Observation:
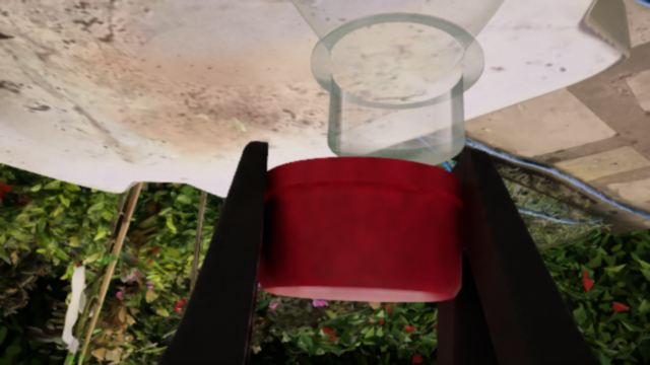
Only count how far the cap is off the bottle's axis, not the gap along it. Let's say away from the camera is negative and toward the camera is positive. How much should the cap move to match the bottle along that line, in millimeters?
-10.4 mm

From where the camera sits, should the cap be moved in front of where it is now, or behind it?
behind

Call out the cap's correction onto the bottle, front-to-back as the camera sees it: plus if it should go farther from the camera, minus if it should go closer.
+10.4 mm

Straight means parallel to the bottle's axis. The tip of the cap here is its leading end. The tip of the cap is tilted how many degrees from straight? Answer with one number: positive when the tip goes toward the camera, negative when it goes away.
+7°

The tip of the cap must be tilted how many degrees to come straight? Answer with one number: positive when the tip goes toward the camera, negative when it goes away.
-7°

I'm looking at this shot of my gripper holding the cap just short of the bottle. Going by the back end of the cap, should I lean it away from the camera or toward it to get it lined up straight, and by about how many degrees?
Toward the camera, 7°

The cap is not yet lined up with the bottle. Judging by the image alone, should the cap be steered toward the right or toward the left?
Toward the right
